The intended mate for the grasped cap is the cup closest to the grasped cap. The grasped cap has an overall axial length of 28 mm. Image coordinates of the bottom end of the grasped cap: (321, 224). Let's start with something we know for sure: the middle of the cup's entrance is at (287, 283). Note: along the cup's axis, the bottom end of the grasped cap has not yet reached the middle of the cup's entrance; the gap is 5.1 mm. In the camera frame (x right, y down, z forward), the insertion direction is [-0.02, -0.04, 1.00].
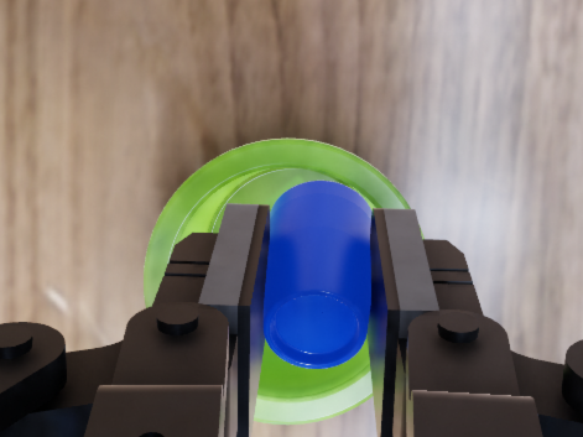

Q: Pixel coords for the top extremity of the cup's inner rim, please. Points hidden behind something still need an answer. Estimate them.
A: (287, 166)
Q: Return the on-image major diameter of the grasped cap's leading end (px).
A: 106 px
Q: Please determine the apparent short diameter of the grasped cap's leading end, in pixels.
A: 87 px
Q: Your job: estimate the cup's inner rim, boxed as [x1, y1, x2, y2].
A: [170, 167, 404, 398]
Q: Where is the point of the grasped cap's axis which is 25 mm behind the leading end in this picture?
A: (315, 318)
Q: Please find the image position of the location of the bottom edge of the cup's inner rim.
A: (287, 398)
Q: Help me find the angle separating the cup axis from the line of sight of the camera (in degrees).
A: 11°
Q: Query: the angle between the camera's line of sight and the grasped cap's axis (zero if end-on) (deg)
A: 35°
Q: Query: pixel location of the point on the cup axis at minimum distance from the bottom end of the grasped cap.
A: (286, 289)
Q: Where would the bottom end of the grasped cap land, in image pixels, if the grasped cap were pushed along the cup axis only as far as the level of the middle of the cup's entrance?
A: (322, 220)
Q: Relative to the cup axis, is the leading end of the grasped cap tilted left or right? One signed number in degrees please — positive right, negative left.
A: 1
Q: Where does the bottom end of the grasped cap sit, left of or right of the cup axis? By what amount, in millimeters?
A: right, 6.2 mm
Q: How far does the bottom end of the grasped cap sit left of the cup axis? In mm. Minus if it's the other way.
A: -6.2
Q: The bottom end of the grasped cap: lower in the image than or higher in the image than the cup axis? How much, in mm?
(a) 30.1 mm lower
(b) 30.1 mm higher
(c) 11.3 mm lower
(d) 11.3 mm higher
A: d
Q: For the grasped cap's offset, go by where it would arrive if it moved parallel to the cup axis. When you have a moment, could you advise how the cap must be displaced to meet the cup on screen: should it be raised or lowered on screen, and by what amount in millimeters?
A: Lowered, 11.3 mm
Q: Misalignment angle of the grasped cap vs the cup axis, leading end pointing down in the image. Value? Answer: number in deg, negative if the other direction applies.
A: -27
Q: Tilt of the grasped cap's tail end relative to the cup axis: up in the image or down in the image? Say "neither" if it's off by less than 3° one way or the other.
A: down
